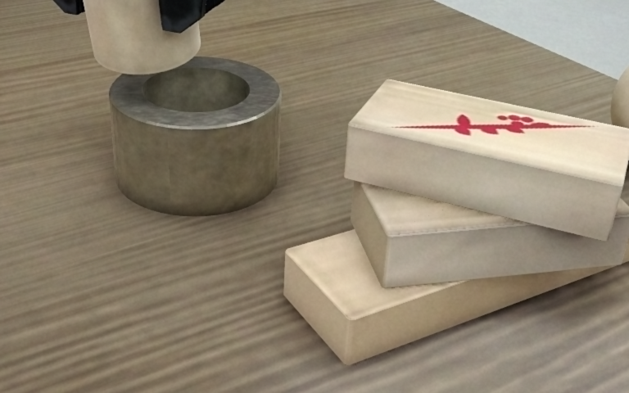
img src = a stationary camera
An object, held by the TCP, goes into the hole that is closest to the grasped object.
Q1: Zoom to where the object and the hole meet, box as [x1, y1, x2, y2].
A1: [10, 0, 360, 350]
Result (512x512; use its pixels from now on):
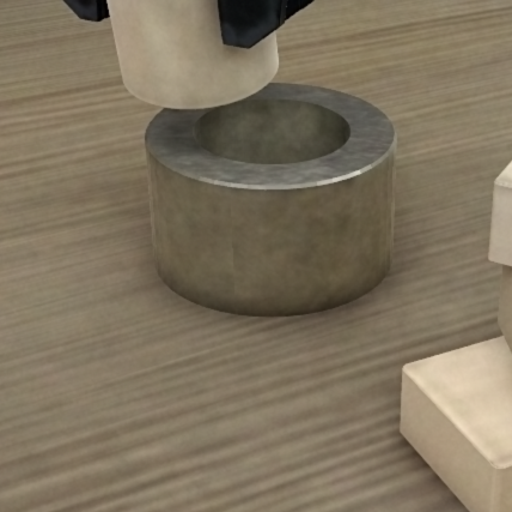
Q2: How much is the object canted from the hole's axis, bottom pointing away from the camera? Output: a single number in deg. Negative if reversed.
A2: 7.3
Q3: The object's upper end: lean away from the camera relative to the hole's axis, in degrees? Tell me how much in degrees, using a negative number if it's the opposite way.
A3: -7.3
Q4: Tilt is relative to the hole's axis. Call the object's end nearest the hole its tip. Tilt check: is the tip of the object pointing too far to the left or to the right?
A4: right
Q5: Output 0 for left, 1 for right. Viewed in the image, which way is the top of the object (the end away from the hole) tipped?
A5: 0
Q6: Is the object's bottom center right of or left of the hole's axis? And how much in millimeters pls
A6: Left, 13.0 mm
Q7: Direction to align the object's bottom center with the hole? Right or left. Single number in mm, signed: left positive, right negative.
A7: -13.0
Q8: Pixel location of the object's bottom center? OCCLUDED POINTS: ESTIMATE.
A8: [201, 69]
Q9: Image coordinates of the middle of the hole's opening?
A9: [272, 129]
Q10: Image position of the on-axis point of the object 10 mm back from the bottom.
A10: [193, 21]
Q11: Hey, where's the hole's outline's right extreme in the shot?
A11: [350, 128]
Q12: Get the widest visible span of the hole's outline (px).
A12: 158 px
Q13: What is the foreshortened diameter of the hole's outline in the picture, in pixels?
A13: 65 px
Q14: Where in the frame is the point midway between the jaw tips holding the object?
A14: [194, 8]
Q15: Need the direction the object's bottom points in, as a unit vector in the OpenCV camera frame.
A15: [0.02, 0.78, 0.63]
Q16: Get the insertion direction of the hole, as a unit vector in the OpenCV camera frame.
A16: [-0.05, 0.85, 0.52]
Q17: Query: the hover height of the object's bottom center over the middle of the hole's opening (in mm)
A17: 12.4 mm
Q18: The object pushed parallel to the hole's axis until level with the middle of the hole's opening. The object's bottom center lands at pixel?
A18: [204, 130]
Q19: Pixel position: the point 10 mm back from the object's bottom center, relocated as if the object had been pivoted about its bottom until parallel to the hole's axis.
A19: [198, 18]
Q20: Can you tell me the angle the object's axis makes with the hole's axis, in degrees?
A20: 8.9°
